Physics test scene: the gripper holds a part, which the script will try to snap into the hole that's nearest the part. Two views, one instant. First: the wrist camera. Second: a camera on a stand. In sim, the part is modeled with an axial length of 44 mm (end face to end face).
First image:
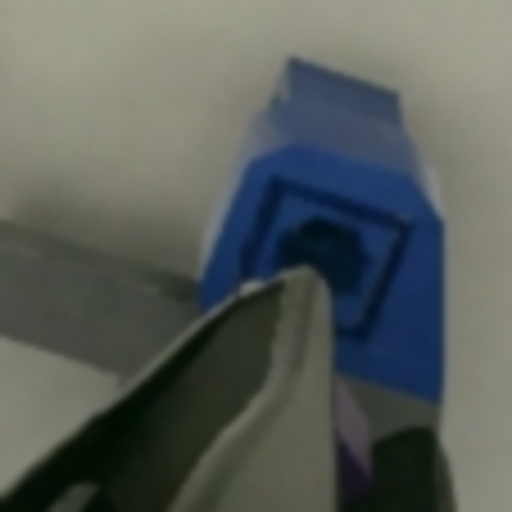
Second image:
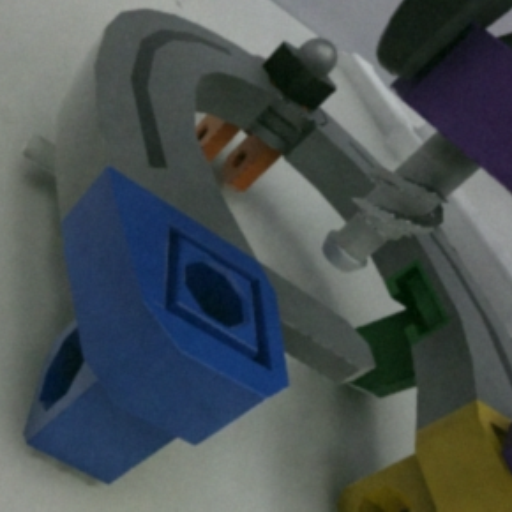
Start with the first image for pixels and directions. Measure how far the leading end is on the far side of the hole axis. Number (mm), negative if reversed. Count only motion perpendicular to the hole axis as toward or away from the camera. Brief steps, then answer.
The first image: leading end at (257, 297), hole at (319, 263)
The second image: leading end at (334, 260), hole at (217, 290)
Let g be the gap along the axis, d the offset away from the first image's camera, and s the offset to the right in the first image
s ≈ -7.9 mm
In the first image it looks 4.1 mm out along the axis: 0.46 g + 0.89 d + 0.03 s = 4.1
In the second image it looks 16.0 mm out along the axis: 0.86 g + 0.32 d - 0.4 s = 16.0
Solving: g = 16.2 mm, d = -3.5 mm
So: -3.5

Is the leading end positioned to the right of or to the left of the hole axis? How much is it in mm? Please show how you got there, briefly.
Leading end at (257, 297), hole at (319, 263)
Gap along the axis ≈ 16.3 mm
Pushed straight in, it lands at (260, 239)
Its miss has a component of 59.6 px left
Scale that way ≈ 7.59 px/mm
Offset = 59.6 / 7.59 = 7.9 mm
So: left, 7.9 mm
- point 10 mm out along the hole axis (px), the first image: (319, 299)
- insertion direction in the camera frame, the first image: [0.02, -0.37, 0.93]
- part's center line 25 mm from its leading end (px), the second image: (475, 134)
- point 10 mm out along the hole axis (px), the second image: (260, 253)
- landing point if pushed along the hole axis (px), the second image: (258, 319)
